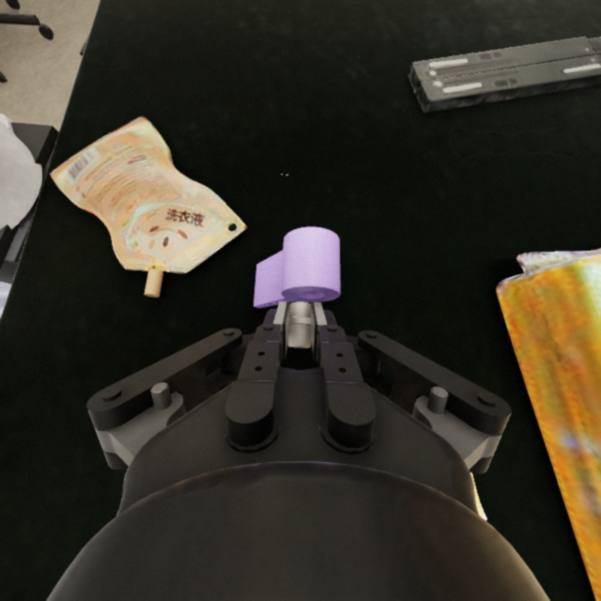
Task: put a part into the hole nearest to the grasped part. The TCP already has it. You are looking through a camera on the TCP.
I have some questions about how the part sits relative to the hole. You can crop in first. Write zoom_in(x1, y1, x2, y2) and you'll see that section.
zoom_in(240, 280, 340, 380)
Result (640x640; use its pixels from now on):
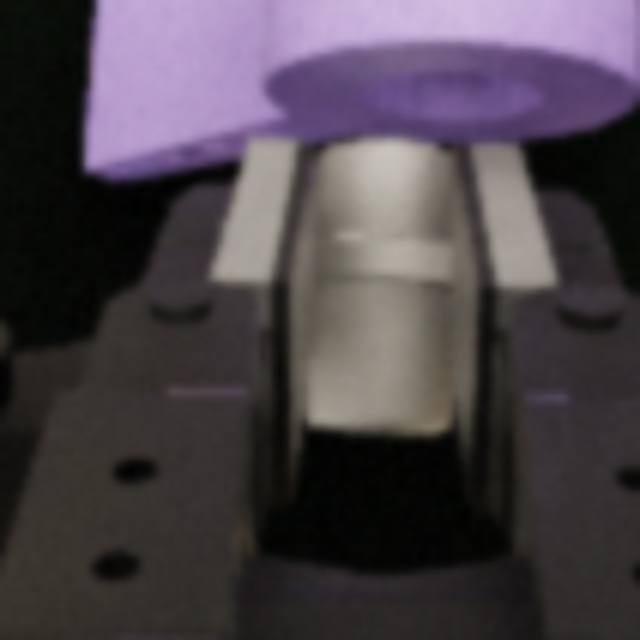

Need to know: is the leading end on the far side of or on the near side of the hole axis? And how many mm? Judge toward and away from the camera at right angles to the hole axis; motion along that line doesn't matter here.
Hard to tell from this view: probably between 7.0 mm to the near side and 3.0 mm to the far side. I'd look again from closer, or from another side.

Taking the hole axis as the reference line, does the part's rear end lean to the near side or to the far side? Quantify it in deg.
near side, 1°
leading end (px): (387, 154)
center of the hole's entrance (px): (450, 98)
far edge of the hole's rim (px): (448, 121)
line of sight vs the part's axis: 76°
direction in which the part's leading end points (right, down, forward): [0.03, -0.96, 0.26]
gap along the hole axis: 6.2 mm
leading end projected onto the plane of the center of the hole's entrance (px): (389, 100)
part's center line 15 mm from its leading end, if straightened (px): (383, 289)
